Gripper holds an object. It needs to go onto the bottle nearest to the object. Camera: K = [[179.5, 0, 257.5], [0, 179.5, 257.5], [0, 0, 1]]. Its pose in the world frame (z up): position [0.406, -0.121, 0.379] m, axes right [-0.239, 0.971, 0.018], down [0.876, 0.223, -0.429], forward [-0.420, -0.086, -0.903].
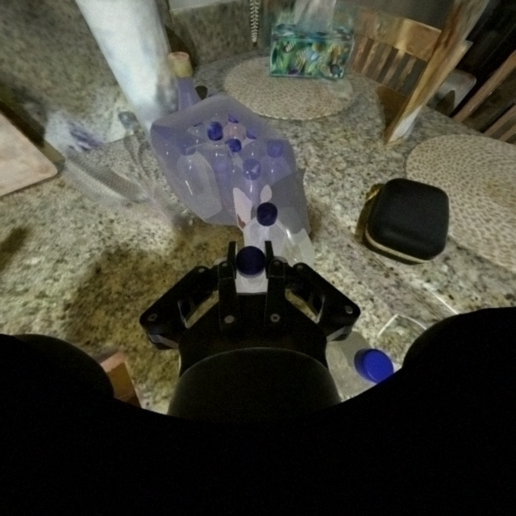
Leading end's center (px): [250, 265]
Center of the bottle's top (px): [252, 273]
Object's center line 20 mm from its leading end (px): [250, 259]
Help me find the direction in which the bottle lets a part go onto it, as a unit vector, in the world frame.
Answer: [0.00, 0.00, -1.00]
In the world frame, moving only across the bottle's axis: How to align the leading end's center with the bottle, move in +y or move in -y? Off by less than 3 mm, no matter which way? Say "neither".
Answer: neither
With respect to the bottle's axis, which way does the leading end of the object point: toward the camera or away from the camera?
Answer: Away
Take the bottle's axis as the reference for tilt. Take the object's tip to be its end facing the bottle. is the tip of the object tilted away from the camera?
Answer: yes
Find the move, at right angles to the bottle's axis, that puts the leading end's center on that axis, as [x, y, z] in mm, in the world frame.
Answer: [-0.7, 2.0, 0.0]
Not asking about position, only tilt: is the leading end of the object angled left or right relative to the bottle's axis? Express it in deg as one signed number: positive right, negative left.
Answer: 0.3
